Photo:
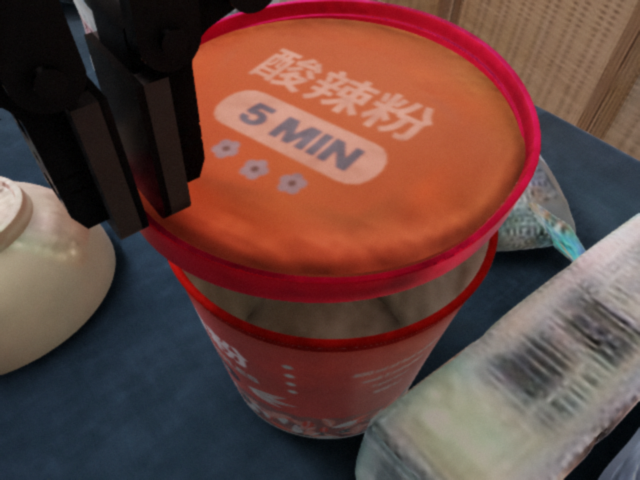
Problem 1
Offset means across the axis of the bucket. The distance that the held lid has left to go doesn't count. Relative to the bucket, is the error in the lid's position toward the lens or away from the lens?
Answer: Away from the lens

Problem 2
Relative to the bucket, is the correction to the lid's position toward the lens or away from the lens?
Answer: Toward the lens

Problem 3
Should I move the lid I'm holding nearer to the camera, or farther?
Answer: I should move it nearer.

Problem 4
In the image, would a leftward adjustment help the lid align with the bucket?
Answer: No
